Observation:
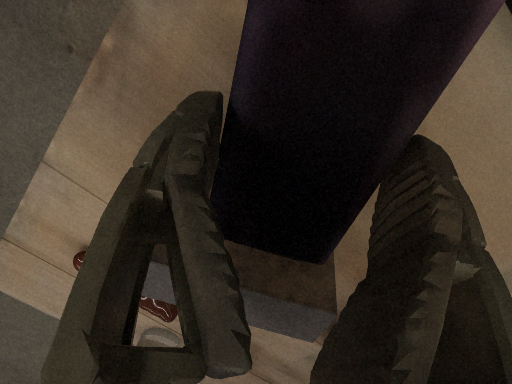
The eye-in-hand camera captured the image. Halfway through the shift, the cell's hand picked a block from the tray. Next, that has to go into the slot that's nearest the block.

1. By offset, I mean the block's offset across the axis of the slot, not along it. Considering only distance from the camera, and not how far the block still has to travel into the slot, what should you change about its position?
Move it farther from the camera
